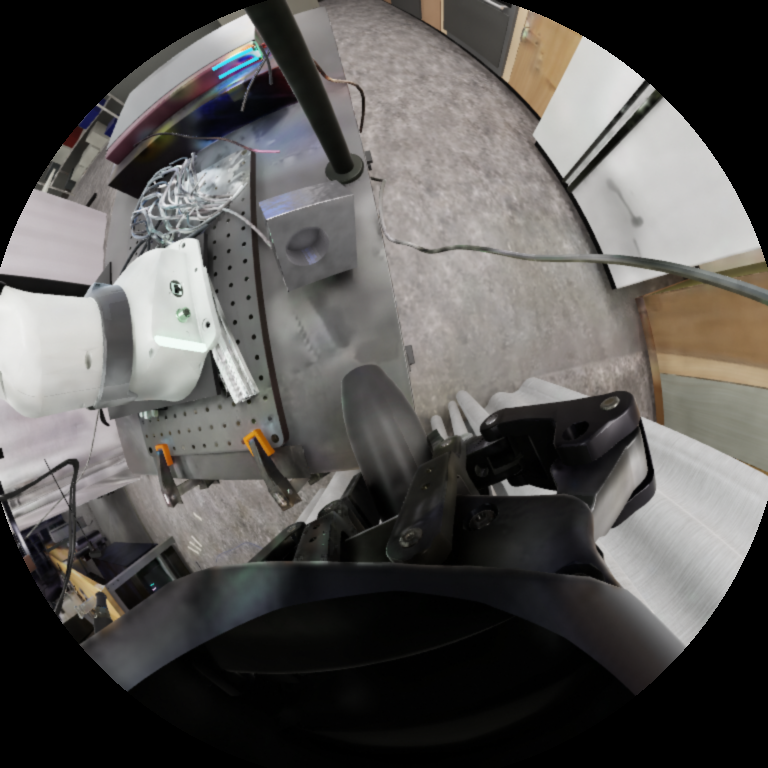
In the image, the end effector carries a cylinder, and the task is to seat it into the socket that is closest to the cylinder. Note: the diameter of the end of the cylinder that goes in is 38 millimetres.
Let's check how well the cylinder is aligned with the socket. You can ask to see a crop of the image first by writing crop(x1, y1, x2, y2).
crop(140, 200, 490, 550)
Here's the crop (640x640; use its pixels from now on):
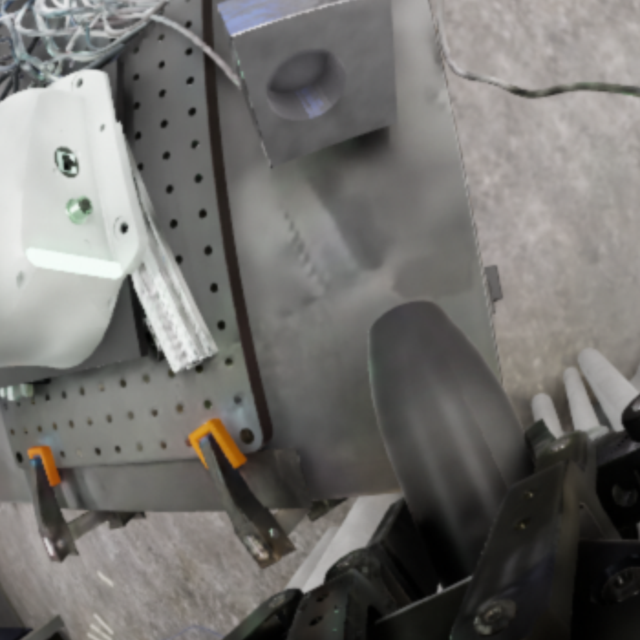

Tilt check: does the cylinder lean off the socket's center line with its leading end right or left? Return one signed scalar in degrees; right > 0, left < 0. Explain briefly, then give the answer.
Leading end at (403, 321)
50 mm back along its center line: (465, 466)
If it were straight, that would be at (480, 459)
The difference has a component of 16.2 px left
At about 3.51 px/mm, that's 16.2 / 3.51 = 4.6 mm
Its rear end leans asin(4.6 / 50) = 5° that way, so its leading end points right
Answer: 5

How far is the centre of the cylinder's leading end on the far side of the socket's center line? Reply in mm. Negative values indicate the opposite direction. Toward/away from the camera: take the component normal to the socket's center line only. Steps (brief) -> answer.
Leading end at (403, 321), socket at (307, 85)
Gap along the axis ≈ 145.8 mm
Pushed straight in, it lands at (278, 89)
Its miss has a component of 11.1 px toward the camera
Scale that way ≈ 1.59 px/mm
Offset = 11.1 / 1.59 = 7.0 mm
Answer: -7.0
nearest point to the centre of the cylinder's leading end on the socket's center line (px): (442, 309)
